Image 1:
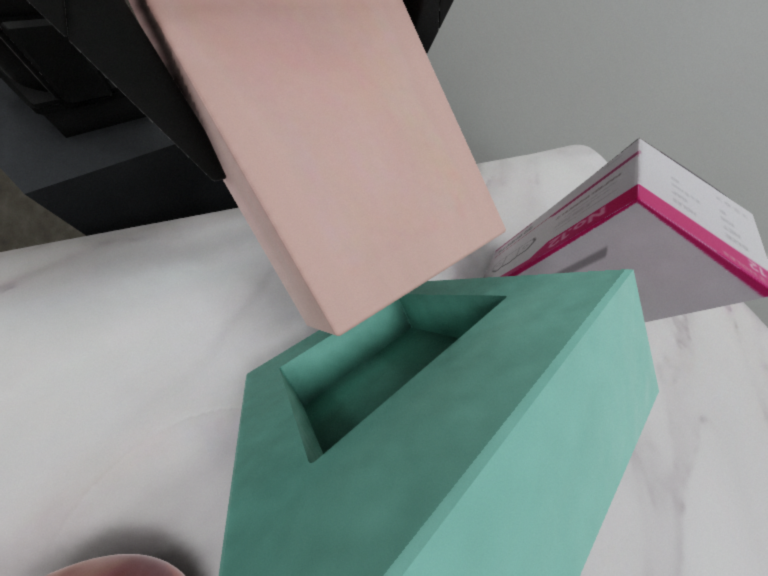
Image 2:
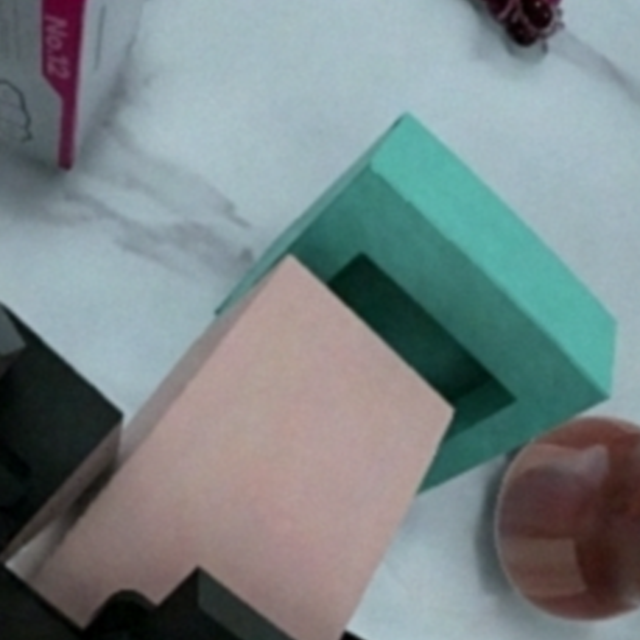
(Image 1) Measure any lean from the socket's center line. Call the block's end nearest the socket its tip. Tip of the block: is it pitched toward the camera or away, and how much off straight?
Toward, 7°
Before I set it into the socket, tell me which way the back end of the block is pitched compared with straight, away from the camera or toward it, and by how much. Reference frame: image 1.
Away from the camera by 7°
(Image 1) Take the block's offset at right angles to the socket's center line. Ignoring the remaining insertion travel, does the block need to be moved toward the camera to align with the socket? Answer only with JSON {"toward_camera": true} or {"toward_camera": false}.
{"toward_camera": true}
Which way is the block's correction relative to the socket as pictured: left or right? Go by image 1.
Left
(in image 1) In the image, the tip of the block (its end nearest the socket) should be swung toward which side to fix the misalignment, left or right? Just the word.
left
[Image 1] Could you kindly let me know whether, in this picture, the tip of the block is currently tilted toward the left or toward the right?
The tip is tilted toward the right.
